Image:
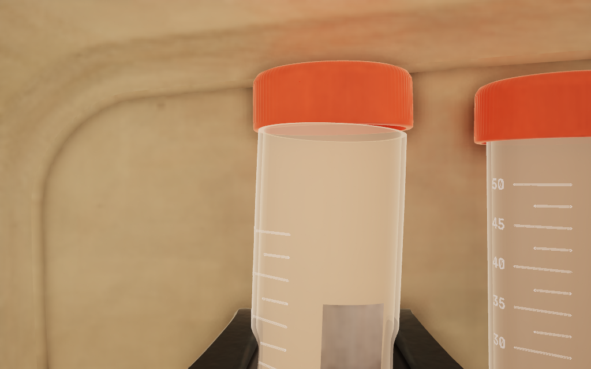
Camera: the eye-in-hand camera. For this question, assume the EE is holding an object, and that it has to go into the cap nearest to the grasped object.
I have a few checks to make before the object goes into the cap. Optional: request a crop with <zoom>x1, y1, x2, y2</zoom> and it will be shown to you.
<zoom>160, 20, 500, 360</zoom>
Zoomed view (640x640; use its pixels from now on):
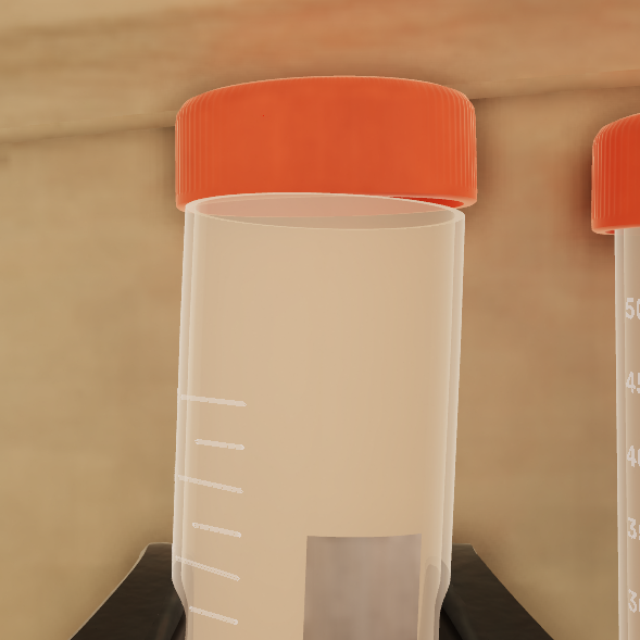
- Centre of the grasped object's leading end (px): (323, 213)
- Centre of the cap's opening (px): (325, 207)
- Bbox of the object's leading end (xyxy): [186, 192, 463, 229]
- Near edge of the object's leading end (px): (324, 193)
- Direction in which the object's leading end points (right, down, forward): [0.04, -1.00, 0.03]
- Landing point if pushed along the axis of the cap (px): (323, 201)
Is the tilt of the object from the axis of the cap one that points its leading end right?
Yes
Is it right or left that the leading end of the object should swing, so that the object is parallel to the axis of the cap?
Left
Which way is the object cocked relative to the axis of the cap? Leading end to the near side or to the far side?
Far side
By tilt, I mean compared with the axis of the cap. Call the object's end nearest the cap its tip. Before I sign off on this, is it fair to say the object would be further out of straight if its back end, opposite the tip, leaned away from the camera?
No
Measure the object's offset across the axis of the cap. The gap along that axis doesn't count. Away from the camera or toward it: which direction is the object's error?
Toward the camera.
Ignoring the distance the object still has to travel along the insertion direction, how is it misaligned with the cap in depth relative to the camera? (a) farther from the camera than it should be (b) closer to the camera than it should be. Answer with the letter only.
b
